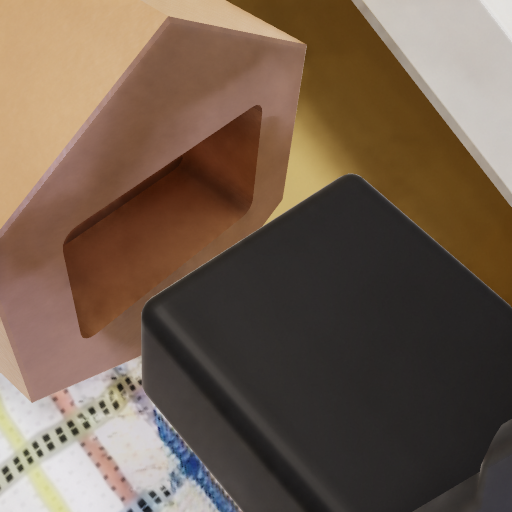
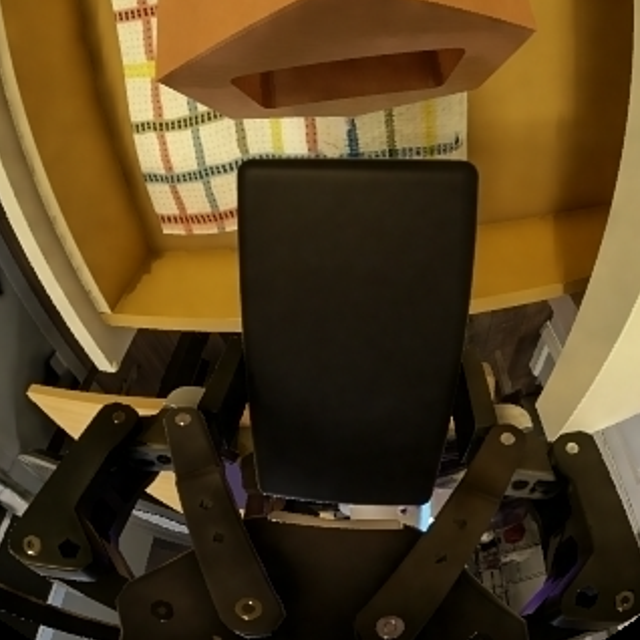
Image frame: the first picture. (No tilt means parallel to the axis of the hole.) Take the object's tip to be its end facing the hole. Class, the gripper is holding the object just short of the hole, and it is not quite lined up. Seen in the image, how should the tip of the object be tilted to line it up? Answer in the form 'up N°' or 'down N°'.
down 9°
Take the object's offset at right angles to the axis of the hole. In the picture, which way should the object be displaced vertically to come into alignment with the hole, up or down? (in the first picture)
Up
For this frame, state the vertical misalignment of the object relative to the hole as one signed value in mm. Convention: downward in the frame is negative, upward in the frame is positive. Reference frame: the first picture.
-1 mm
